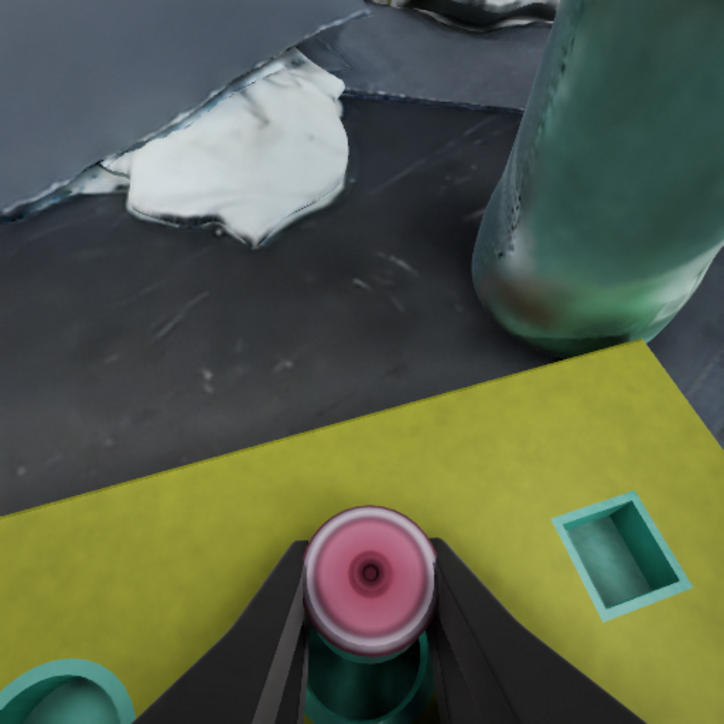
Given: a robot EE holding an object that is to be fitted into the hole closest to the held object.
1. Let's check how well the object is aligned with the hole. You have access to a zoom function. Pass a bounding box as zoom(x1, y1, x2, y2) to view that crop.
zoom(200, 304, 620, 724)
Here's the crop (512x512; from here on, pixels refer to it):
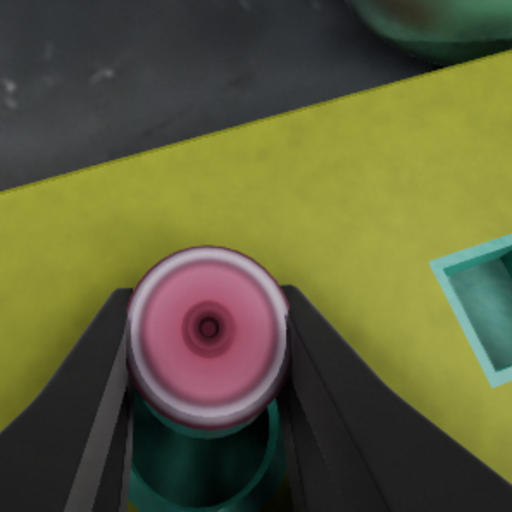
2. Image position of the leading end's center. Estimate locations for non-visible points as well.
(206, 352)
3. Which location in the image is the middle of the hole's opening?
(199, 415)
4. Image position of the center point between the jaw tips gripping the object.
(205, 315)
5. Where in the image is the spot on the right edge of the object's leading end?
(280, 353)
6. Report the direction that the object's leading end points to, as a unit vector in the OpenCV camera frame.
[-0.01, 0.55, 0.84]
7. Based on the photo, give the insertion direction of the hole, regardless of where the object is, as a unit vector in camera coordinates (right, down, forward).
[-0.02, 0.53, 0.85]
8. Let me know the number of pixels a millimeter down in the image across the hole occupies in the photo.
6.8
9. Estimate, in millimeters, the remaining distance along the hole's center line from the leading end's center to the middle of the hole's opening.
Can't tell exactly from nearly end-on: roughly 0 to 8 mm. A look from the side would settle it.
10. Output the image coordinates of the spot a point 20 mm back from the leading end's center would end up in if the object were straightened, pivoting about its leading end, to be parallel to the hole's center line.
(210, 331)
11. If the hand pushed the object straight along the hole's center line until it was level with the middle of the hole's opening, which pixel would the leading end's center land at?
(205, 355)
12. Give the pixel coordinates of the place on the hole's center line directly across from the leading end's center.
(199, 414)
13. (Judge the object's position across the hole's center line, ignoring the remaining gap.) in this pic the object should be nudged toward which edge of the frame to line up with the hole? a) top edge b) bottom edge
b
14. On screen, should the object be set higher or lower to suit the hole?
lower
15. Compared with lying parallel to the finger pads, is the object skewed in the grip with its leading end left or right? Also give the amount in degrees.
0 degrees
